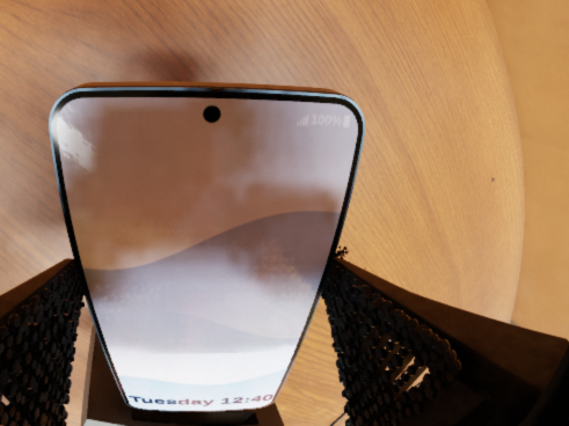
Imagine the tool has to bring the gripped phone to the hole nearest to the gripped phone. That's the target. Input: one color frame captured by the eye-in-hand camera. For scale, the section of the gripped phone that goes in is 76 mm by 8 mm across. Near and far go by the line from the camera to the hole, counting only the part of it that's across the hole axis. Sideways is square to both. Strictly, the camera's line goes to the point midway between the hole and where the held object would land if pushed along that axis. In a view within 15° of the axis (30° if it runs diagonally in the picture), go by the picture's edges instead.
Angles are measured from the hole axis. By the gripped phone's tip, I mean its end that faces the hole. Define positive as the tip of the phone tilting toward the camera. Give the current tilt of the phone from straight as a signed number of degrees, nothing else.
-20
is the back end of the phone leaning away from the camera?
no
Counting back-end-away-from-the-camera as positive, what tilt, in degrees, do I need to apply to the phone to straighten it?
20 degrees
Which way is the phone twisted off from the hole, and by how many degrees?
Clockwise, 7°
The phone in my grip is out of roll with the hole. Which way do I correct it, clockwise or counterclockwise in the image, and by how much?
Counterclockwise, by 7°.
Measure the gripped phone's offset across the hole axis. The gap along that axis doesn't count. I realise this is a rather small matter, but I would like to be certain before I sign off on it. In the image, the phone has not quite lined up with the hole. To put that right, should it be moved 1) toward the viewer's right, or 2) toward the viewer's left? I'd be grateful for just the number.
1
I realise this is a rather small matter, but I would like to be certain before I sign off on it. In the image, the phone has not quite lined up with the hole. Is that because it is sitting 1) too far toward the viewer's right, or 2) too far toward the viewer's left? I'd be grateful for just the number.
2
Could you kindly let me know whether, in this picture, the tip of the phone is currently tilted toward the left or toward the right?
The tip is tilted toward the right.
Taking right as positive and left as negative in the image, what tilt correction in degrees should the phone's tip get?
-13°
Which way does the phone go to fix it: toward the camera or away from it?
Away from the camera, 3.7 mm.
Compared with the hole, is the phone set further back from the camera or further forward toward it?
Further forward
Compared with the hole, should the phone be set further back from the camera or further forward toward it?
Further back
